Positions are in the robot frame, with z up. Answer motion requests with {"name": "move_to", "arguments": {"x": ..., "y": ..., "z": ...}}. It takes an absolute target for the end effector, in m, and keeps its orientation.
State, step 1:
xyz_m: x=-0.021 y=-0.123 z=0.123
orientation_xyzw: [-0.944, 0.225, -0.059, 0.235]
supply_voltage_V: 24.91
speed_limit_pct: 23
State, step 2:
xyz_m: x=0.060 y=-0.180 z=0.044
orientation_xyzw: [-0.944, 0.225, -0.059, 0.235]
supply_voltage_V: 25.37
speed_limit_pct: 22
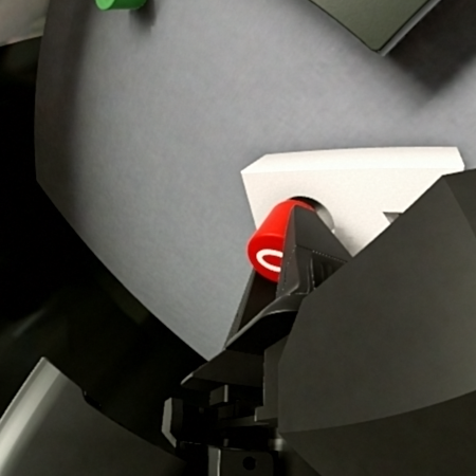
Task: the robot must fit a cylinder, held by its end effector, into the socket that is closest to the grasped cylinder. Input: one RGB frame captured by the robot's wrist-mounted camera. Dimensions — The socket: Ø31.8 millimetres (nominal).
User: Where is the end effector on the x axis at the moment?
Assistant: 0.060 m
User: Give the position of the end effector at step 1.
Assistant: x=-0.021 y=-0.123 z=0.123
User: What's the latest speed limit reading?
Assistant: 22%
